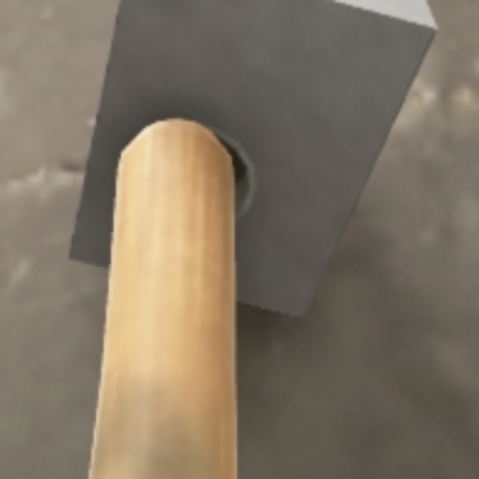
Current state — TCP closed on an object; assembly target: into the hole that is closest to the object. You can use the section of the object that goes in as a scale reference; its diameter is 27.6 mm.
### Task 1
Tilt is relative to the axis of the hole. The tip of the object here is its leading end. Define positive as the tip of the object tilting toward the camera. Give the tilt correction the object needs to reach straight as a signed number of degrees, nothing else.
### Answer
-9.7

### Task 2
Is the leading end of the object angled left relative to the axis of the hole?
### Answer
yes

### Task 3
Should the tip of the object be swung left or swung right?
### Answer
It should be swung right.

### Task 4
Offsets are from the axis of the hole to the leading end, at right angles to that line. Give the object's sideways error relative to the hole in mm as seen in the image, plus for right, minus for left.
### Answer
-4.2 mm

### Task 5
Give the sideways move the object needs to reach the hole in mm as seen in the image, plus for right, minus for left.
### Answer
+4.2 mm

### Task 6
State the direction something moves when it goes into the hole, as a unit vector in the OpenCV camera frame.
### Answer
[0.11, -0.60, 0.79]

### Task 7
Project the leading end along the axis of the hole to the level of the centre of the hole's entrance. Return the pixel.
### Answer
(177, 145)

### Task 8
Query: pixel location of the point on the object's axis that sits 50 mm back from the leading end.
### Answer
(177, 314)

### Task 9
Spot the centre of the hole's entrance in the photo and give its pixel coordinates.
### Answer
(187, 182)

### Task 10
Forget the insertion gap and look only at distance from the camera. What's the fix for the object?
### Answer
Move it away from the camera.

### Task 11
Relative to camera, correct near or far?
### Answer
Far

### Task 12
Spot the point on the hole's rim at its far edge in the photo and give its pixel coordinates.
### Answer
(178, 231)

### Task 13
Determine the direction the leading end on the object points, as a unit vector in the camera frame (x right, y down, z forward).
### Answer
[0.00, -0.74, 0.67]

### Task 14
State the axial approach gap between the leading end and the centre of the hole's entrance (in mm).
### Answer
3.8 mm

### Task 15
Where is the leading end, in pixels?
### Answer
(175, 153)
